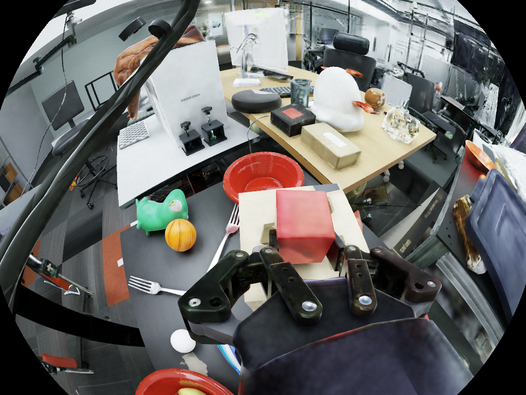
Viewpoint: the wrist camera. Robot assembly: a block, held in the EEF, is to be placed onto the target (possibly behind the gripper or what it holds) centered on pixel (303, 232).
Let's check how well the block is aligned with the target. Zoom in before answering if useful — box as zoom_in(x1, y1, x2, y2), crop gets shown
zoom_in(160, 130, 410, 380)
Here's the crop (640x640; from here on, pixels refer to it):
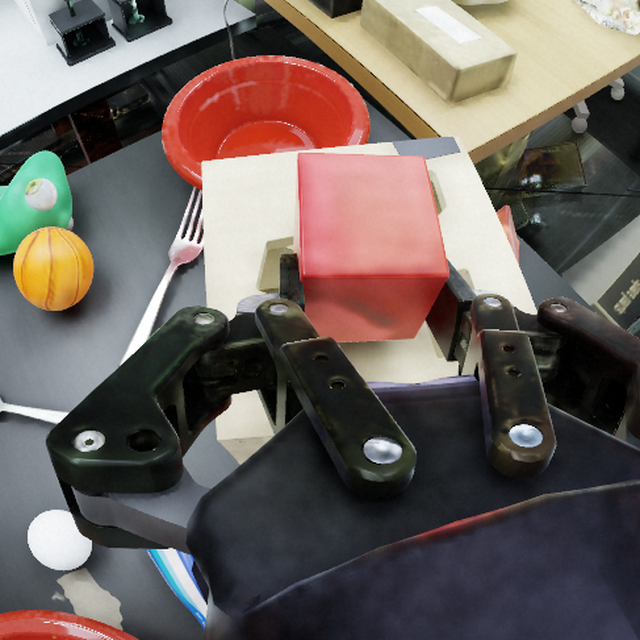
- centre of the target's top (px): (367, 261)
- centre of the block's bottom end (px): (352, 285)
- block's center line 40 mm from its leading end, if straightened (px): (365, 228)
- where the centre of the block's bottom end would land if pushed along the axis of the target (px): (348, 302)
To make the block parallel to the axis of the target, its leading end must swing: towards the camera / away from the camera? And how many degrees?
towards, 3°
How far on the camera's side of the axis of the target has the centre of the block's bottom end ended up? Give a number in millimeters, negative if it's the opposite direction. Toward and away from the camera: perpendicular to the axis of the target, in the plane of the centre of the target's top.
21.7
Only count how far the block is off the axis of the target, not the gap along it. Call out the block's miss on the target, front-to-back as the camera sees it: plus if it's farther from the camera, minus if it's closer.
-21.7 mm
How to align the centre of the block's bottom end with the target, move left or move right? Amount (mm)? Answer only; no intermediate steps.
right, 3.8 mm
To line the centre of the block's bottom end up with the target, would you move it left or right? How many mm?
right, 3.8 mm
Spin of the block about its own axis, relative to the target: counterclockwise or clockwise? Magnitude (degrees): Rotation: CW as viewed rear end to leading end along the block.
clockwise, 7°
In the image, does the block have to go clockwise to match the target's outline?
No.
